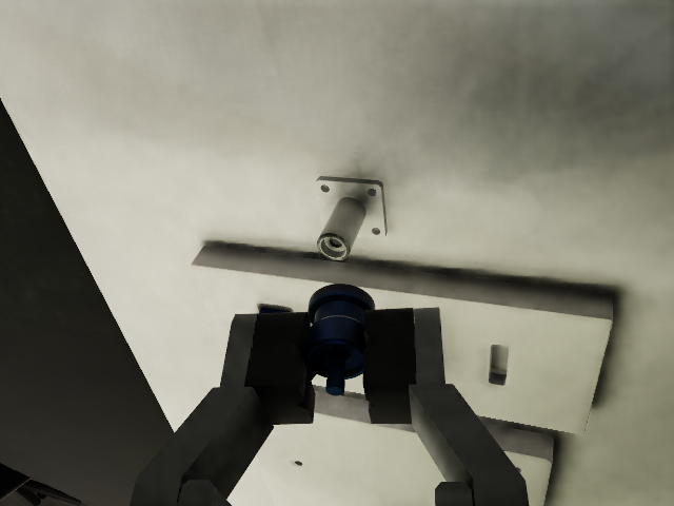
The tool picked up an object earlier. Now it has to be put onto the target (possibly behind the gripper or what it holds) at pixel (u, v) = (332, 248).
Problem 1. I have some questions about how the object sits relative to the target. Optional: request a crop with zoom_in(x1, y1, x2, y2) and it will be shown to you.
zoom_in(210, 220, 450, 460)
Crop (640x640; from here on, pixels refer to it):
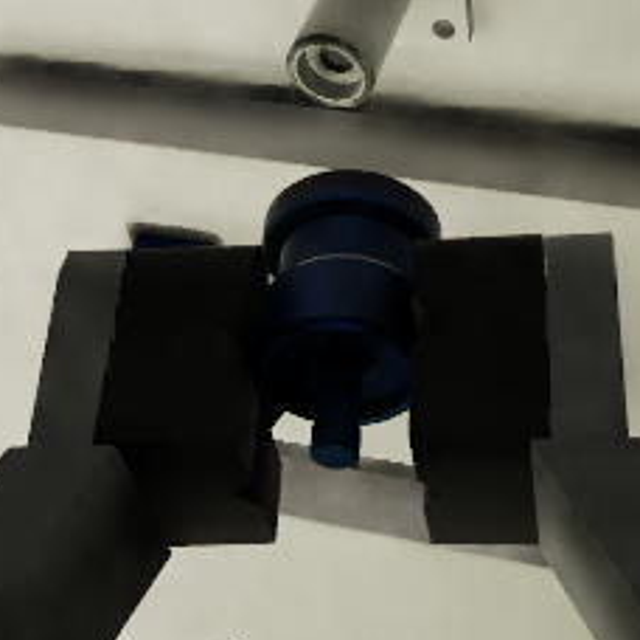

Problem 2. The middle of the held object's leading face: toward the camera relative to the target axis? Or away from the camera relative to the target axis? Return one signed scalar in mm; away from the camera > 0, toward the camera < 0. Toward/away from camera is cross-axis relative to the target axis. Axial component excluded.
-4

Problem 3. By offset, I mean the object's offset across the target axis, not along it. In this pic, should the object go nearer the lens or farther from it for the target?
Farther

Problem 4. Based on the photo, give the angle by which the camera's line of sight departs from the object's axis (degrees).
47

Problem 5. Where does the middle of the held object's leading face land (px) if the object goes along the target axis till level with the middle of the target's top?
(414, 78)

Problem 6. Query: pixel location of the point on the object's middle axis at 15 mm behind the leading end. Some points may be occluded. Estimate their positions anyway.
(340, 378)

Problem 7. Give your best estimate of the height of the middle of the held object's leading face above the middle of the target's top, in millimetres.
19

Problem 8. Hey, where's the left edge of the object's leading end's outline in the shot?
(268, 205)

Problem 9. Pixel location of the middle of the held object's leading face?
(353, 227)

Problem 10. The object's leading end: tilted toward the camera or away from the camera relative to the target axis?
away

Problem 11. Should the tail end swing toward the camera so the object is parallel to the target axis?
no

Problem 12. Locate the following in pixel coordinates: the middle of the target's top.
(328, 74)

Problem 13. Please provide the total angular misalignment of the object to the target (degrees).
14
